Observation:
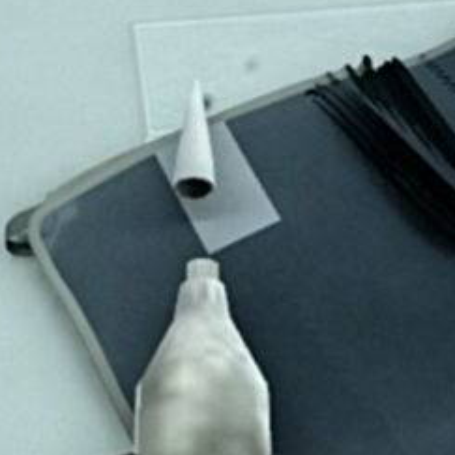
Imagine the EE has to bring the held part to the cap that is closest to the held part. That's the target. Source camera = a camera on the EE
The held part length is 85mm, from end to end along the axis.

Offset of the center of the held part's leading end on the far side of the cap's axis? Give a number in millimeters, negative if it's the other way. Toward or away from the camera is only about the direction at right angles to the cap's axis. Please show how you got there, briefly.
Leading end at (202, 266), cap at (194, 188)
Gap along the axis ≈ 33.1 mm
Pushed straight in, it lands at (203, 188)
Its miss has a component of 0.5 px to the near side
Scale that way ≈ 1.45 px/mm
Offset = 0.5 / 1.45 = 0.3 mm
Answer: -0.3
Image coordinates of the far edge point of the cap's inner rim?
(194, 197)
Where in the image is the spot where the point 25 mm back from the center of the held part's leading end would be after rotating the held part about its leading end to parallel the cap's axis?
(201, 330)
